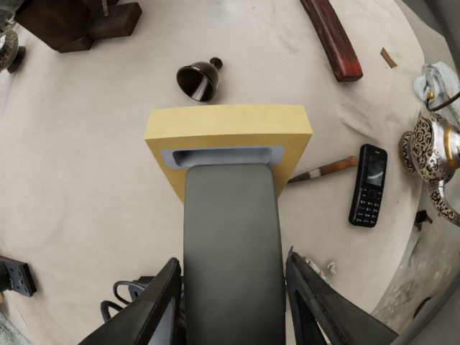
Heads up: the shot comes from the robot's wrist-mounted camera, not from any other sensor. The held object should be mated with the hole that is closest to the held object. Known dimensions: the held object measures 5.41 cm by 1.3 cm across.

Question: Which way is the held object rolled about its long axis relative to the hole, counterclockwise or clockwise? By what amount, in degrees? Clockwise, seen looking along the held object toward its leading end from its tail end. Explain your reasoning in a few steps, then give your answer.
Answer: Across its leading end, its midline runs from (191, 167) to (266, 165)
Matched to the hole, that would run from (192, 168) to (266, 165)
So it's rolled about 0°
Answer: 0°
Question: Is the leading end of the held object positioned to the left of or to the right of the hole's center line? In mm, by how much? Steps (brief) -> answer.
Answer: Leading end at (229, 166), hole at (222, 157)
Gap along the axis ≈ 1.9 mm
Pushed straight in, it lands at (229, 163)
Its miss has a component of 6.4 px right
Scale that way ≈ 1.62 px/mm
Offset = 6.4 / 1.62 = 4.0 mm
Answer: 4.0 mm right
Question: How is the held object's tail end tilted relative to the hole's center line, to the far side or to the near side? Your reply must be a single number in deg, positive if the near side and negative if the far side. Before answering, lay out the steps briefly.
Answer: If it were straight, the held object would be seen about 60° from end-on
It's seen about 65° from end-on
Its tail end leans 65 - 60 = 5° to the far side, so its leading end points to the near side
Answer: -5
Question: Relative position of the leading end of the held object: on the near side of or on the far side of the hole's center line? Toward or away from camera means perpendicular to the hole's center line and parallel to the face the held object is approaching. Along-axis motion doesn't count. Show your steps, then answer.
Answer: Leading end at (229, 166), hole at (222, 157)
Gap along the axis ≈ 1.9 mm
Pushed straight in, it lands at (229, 163)
Its miss has a component of 6.5 px to the far side
Scale that way ≈ 0.86 px/mm
Offset = 6.5 / 0.86 = 7.6 mm
Answer: far side
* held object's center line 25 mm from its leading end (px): (230, 205)
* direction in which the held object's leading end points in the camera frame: [-0.04, -0.91, 0.40]
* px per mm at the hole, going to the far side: 0.9
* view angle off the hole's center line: 57°
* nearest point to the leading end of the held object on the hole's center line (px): (222, 160)
